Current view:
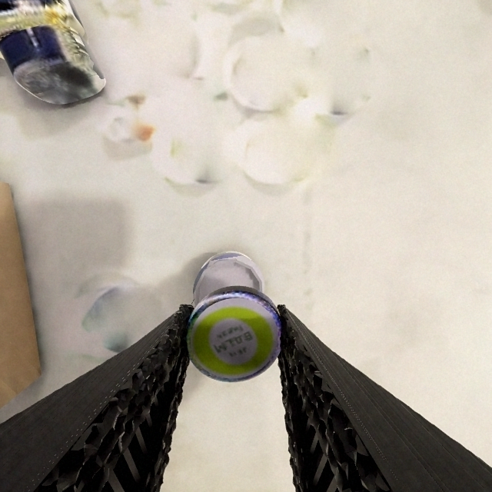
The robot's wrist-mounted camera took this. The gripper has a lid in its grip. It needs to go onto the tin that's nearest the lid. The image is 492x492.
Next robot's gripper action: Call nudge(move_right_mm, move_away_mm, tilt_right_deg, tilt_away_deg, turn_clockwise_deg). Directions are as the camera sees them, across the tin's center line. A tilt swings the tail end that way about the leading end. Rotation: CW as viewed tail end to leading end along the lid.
nudge(0.1, -11.1, 6, -5, 0)
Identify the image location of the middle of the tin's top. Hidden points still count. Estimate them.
[229, 293]
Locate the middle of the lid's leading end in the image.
[234, 330]
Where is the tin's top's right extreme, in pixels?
[263, 287]
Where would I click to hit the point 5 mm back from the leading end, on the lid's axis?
[234, 337]
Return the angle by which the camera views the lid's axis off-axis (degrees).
32°
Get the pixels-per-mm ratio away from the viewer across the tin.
1.9
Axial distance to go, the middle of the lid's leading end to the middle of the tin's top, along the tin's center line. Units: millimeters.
19 mm
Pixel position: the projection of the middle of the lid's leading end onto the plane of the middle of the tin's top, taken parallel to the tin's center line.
[232, 313]
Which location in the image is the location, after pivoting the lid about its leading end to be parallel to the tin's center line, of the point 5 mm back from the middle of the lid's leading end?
[235, 336]
